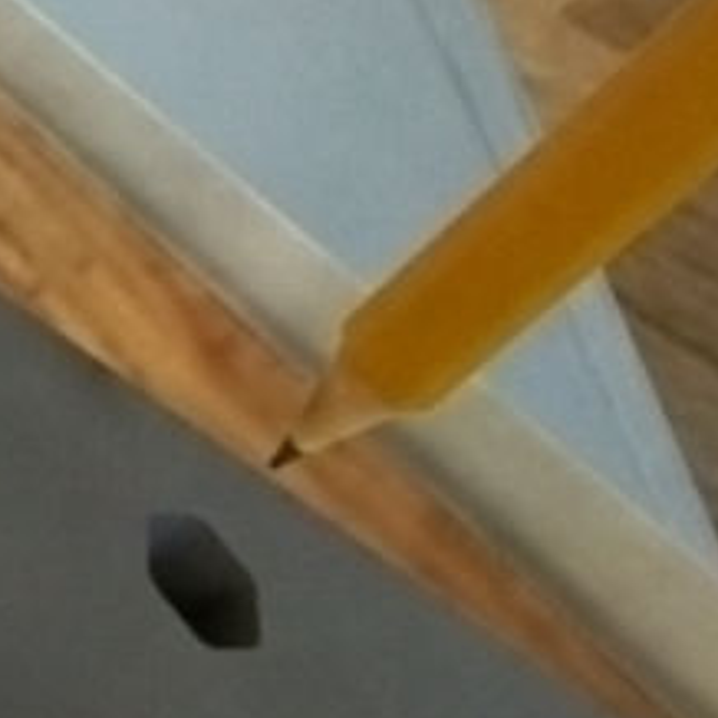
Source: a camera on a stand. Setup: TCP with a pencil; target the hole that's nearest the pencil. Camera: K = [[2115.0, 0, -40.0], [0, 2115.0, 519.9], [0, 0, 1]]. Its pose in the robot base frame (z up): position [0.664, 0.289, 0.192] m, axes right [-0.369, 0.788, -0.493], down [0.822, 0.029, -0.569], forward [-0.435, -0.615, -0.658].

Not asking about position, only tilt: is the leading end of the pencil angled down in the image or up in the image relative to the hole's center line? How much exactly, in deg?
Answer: down, 5.7 degrees
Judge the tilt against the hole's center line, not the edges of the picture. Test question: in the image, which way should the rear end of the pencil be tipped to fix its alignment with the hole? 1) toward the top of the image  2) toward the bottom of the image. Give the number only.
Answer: 2
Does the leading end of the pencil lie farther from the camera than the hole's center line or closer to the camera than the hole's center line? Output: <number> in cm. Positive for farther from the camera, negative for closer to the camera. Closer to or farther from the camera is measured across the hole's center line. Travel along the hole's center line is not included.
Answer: -0.05
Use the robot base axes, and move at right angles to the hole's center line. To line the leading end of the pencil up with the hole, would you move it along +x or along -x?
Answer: +x
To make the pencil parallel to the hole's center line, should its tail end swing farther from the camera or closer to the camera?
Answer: farther
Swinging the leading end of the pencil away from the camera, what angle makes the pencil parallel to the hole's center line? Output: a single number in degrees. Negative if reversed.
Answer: -6.2
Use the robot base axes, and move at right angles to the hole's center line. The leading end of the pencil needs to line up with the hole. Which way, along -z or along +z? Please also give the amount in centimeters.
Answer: -z, 0.31 cm
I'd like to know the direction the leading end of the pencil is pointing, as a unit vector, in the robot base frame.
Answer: [0.35, -0.81, -0.48]
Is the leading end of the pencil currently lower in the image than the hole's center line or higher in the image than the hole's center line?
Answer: higher
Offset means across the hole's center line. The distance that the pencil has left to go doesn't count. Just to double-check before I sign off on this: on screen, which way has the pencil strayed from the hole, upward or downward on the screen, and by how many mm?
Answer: Upward, 3.9 mm
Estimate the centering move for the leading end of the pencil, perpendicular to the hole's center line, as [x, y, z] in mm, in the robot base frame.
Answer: [1.6, 1.9, -3.1]
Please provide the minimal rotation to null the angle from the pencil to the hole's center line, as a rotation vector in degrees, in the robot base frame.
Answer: [-8, -4, 1]
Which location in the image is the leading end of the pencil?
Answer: (271,467)
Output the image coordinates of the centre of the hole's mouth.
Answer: (204,580)
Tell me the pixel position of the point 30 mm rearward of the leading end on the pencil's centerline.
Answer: (591,184)
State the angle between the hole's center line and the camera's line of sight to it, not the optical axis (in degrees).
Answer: 58.7 degrees
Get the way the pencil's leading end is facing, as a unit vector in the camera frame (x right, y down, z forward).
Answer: [-0.53, 0.54, 0.66]
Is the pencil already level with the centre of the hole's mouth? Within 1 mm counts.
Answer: no
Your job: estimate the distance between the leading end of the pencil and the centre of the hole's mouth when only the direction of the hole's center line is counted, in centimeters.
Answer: 0.98 cm
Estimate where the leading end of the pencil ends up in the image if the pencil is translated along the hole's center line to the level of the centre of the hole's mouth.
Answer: (169,537)
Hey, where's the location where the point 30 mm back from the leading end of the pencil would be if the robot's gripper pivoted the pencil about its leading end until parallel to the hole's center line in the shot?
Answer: (639,213)
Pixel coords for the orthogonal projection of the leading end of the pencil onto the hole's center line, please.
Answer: (307,512)
